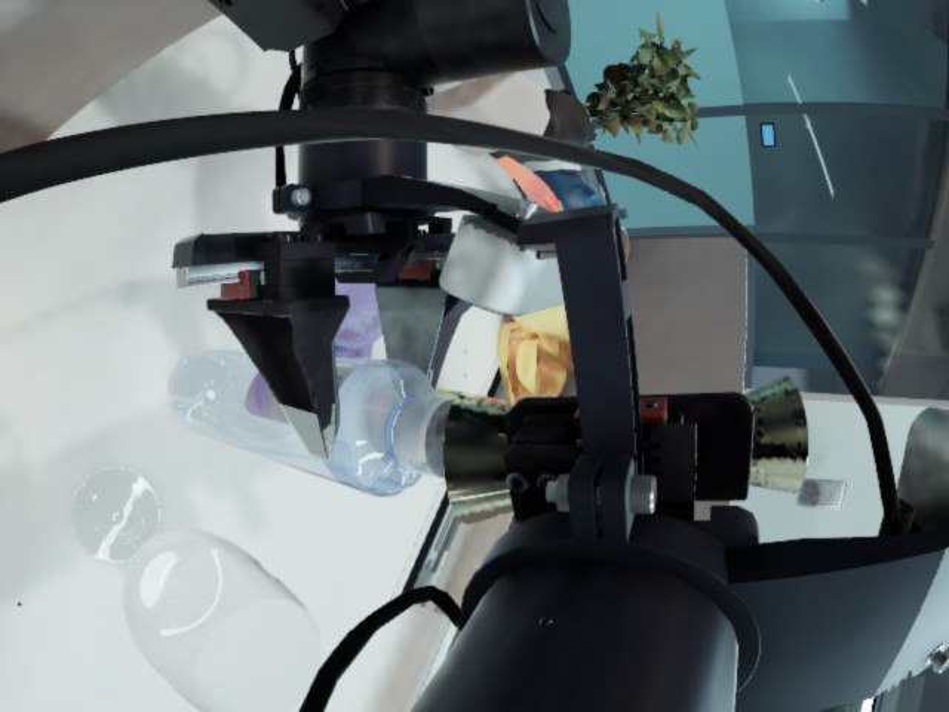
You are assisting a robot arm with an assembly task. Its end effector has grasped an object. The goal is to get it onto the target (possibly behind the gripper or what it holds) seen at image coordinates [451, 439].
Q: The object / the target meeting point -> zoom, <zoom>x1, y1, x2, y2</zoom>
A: <zoom>350, 360, 550, 560</zoom>
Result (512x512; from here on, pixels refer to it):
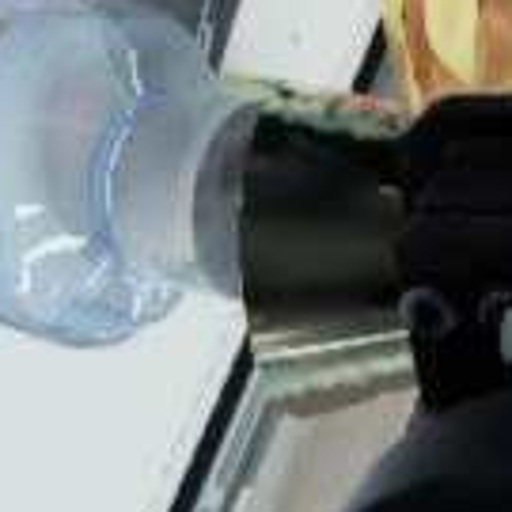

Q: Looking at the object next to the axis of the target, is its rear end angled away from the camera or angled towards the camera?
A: Away

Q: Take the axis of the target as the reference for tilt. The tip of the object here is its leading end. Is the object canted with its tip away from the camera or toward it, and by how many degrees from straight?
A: Tip toward the camera, 12°

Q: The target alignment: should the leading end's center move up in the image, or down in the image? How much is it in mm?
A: Up, 6.2 mm

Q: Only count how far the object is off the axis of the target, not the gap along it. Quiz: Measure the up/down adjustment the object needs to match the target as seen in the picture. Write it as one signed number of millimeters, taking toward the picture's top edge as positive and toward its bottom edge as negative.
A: +6.2 mm

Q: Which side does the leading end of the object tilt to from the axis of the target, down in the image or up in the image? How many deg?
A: Down, 11°

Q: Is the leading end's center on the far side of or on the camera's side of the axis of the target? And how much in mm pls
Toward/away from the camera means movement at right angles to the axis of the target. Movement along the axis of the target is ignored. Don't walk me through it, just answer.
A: Camera's side, 2.2 mm

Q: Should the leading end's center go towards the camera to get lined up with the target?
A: No
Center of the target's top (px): (259, 201)
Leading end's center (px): (305, 249)
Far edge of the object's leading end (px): (357, 262)
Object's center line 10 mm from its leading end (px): (367, 247)
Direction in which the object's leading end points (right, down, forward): [-0.94, 0.09, 0.32]
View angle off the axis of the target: 56°
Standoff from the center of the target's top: 11.6 mm
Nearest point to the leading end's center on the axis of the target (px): (319, 211)
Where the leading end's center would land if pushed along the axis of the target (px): (244, 237)
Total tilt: 16°
